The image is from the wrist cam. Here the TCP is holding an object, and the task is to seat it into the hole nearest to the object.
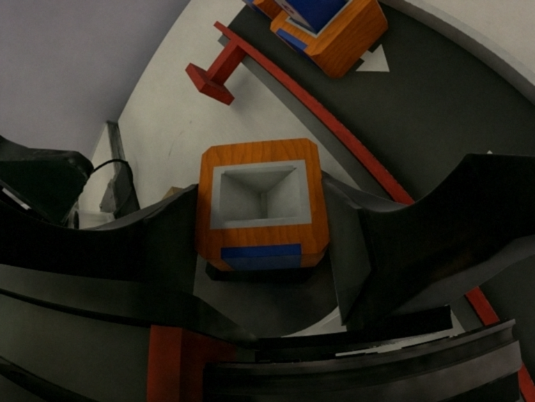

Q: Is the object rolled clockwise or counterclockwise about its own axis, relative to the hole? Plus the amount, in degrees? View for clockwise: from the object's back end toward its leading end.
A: Counterclockwise, 5°
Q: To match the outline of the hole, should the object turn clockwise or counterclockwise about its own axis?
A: Clockwise
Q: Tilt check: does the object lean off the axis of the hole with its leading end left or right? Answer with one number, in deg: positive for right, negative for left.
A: 0
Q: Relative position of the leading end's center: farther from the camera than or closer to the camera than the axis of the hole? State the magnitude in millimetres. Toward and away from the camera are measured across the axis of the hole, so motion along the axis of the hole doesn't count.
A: Farther, 3.0 mm
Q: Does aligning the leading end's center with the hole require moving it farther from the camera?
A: No
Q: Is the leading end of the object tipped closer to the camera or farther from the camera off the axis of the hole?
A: Farther
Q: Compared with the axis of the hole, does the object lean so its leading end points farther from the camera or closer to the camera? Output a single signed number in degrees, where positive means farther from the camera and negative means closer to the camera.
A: 12
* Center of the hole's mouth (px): [261, 233]
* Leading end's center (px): [265, 217]
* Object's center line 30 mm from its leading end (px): [259, 194]
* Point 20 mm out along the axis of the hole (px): [254, 215]
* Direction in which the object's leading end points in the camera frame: [0.09, 0.41, 0.91]
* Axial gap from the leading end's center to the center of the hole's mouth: 10.6 mm
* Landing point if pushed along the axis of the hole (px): [268, 226]
